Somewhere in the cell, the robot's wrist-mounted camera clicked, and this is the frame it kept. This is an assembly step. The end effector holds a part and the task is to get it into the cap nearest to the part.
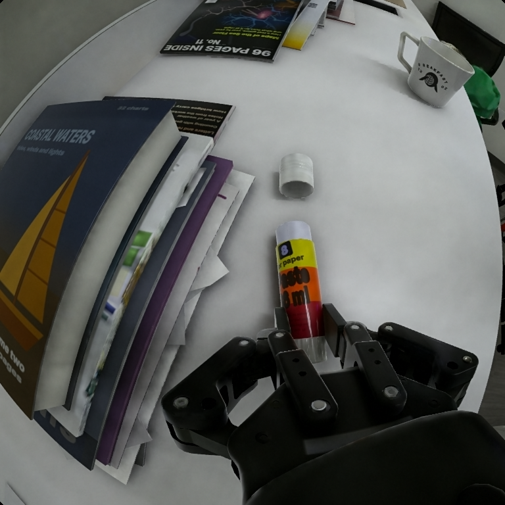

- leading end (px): [292, 227]
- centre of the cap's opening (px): [296, 190]
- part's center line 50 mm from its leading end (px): [300, 290]
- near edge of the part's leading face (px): [292, 220]
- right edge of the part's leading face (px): [307, 225]
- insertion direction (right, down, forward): [0.08, -0.95, 0.29]
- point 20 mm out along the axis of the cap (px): [296, 211]
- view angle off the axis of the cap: 58°
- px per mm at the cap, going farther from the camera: 0.6
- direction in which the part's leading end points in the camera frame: [-0.06, -0.94, 0.33]
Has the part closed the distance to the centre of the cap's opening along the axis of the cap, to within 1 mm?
no
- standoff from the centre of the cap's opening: 34.0 mm
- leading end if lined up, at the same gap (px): [296, 227]
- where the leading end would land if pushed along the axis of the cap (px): [292, 190]
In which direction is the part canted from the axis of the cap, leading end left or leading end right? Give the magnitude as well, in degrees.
left, 8°
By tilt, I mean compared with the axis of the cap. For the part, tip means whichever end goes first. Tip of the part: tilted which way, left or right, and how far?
8° to the left
